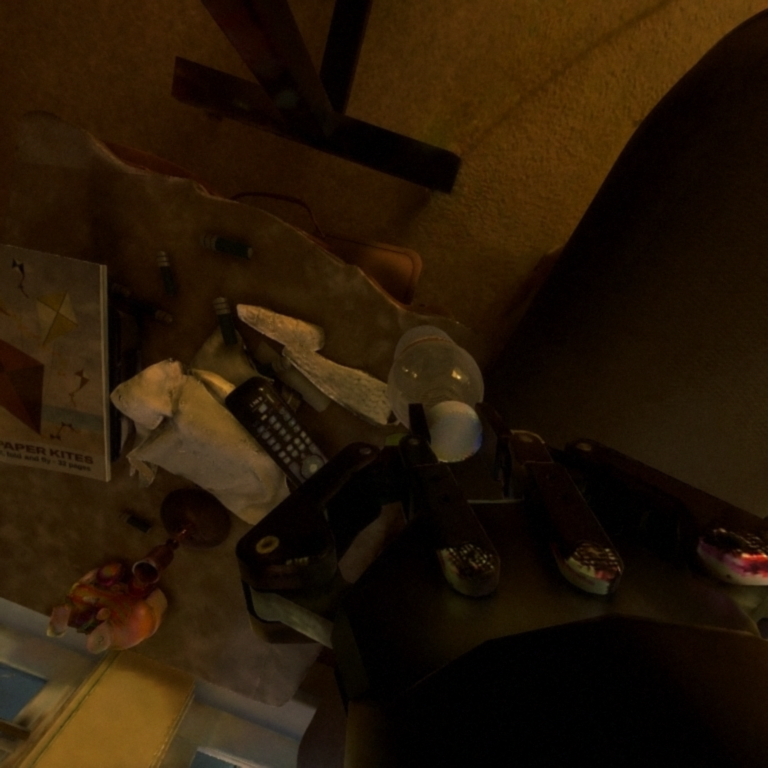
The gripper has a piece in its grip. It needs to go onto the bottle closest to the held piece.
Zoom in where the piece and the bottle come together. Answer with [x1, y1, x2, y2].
[400, 370, 500, 470]
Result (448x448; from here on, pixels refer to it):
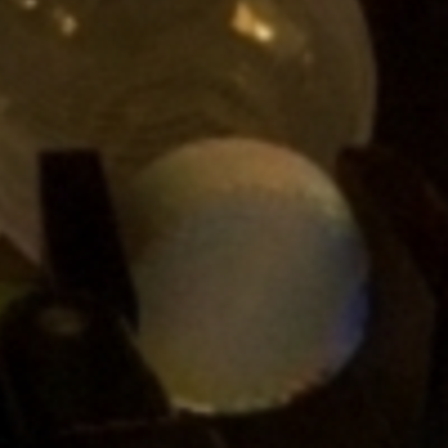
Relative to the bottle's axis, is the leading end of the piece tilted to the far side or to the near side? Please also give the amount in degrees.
9° to the near side
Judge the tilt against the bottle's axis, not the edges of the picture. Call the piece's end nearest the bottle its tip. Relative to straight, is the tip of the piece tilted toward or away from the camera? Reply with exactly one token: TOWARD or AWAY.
TOWARD
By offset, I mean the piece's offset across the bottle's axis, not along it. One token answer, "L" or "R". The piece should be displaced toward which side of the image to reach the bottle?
L
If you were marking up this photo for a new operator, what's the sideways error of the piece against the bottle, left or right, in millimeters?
Right, 2.0 mm
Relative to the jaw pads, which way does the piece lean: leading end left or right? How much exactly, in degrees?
0°
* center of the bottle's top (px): [185, 192]
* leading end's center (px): [222, 255]
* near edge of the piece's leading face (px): [189, 142]
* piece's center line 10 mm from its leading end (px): [239, 304]
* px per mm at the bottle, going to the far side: 7.6
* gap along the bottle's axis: 20.0 mm
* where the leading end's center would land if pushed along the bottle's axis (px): [202, 192]
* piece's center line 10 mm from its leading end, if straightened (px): [234, 291]
